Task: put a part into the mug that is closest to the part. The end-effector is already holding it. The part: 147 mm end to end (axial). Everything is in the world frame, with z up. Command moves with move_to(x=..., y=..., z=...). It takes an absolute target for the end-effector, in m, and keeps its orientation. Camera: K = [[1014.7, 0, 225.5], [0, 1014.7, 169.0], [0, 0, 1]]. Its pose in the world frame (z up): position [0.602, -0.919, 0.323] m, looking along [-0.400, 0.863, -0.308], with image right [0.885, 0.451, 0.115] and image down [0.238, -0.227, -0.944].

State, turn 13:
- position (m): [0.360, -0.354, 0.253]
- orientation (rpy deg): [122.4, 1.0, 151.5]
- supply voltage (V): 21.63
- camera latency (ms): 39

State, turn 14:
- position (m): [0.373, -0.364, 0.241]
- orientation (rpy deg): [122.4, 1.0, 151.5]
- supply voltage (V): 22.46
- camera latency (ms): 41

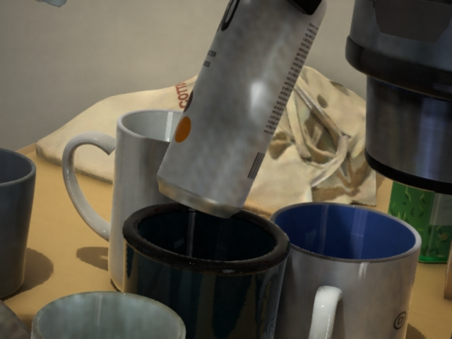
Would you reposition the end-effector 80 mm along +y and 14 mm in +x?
move_to(x=0.387, y=-0.284, z=0.241)
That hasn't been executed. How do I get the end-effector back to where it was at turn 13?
move_to(x=0.360, y=-0.354, z=0.253)
